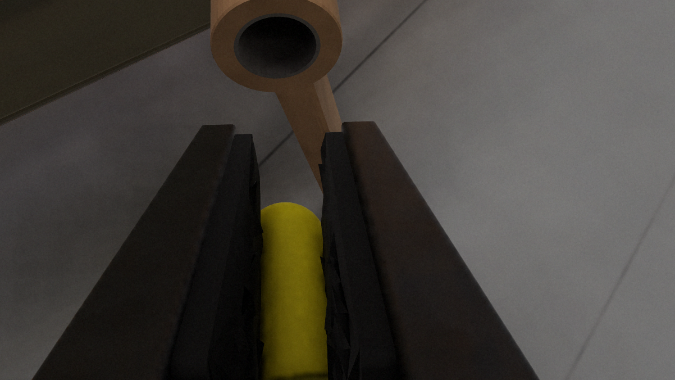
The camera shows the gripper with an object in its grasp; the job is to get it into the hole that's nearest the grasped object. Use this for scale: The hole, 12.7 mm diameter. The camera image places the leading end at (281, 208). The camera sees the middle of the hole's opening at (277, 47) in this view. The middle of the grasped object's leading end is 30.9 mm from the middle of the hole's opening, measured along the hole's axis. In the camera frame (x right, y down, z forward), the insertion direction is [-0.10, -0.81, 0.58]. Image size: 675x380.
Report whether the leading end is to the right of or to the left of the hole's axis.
left
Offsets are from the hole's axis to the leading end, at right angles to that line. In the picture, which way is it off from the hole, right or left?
left
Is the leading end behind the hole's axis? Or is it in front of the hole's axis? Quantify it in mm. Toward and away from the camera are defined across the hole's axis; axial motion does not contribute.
0.3 mm in front
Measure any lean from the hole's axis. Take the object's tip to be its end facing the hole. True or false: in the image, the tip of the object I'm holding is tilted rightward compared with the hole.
False
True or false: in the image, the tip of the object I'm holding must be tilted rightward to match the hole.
True
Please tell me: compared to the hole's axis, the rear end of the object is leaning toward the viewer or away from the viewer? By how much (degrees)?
3° away
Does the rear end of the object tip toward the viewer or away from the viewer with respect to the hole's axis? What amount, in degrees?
3° away
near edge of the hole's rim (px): (275, 16)
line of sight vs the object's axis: 60°
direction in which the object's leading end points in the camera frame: [-0.12, -0.84, 0.53]
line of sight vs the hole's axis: 43°
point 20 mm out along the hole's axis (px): (284, 145)
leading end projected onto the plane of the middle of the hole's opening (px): (271, 46)
